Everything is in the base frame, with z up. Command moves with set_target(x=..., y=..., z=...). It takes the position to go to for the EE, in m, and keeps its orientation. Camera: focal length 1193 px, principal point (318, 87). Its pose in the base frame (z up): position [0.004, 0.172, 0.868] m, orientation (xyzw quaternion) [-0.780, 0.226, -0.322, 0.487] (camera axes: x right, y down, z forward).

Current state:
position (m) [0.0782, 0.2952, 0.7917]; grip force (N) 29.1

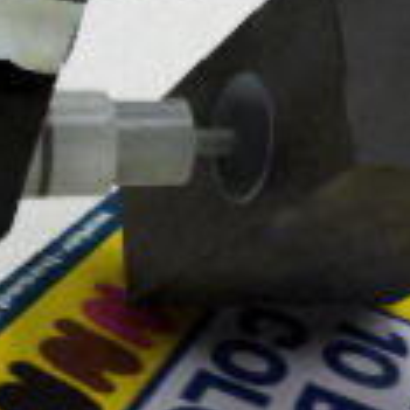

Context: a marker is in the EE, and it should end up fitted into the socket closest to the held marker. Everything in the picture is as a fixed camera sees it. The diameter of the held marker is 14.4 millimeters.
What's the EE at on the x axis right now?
0.0782 m
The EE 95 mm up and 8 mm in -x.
set_target(x=0.0702, y=0.2952, z=0.8867)
